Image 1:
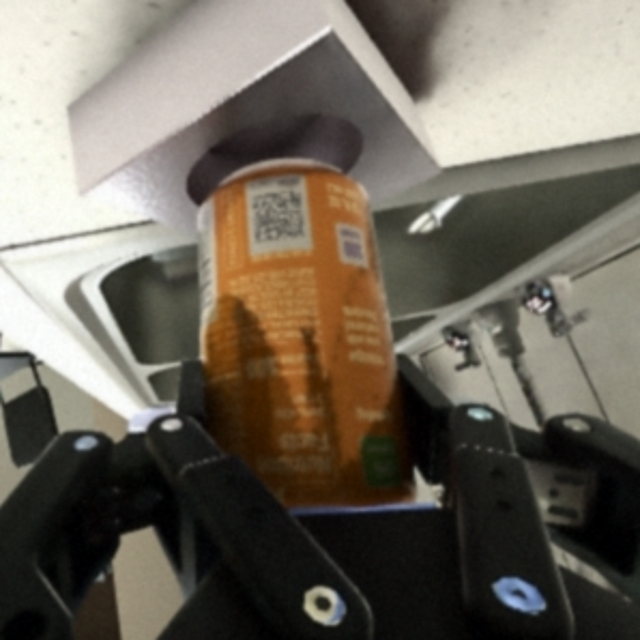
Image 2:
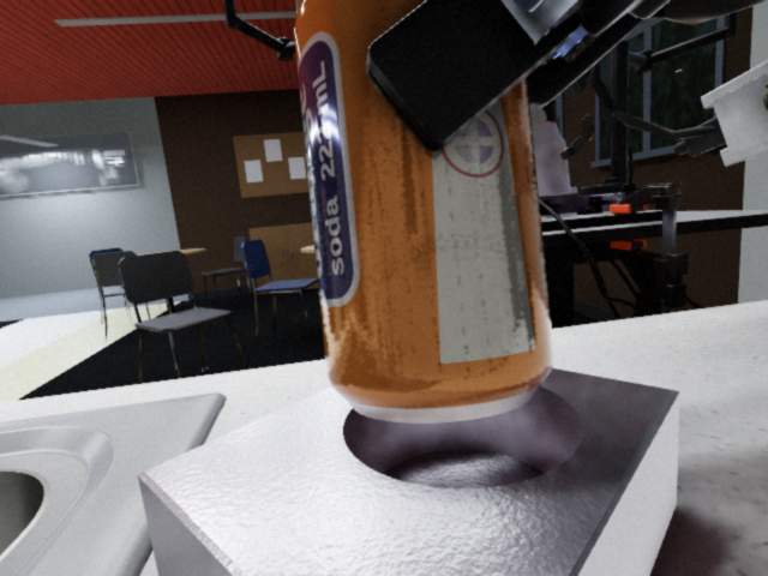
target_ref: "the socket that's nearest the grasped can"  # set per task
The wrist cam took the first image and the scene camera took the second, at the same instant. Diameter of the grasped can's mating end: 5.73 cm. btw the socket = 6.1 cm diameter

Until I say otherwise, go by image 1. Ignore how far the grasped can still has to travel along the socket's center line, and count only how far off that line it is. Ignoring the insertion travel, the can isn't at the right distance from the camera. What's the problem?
It's too far from the camera.
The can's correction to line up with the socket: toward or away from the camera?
Toward
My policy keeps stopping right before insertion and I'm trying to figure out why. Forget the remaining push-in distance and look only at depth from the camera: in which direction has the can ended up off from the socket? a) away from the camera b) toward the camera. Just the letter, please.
a
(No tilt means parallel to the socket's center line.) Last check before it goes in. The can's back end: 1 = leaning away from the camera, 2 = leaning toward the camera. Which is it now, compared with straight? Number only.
2
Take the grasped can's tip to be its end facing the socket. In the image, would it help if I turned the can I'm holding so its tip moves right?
No
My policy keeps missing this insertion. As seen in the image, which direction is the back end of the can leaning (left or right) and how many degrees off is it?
Left, 9 degrees
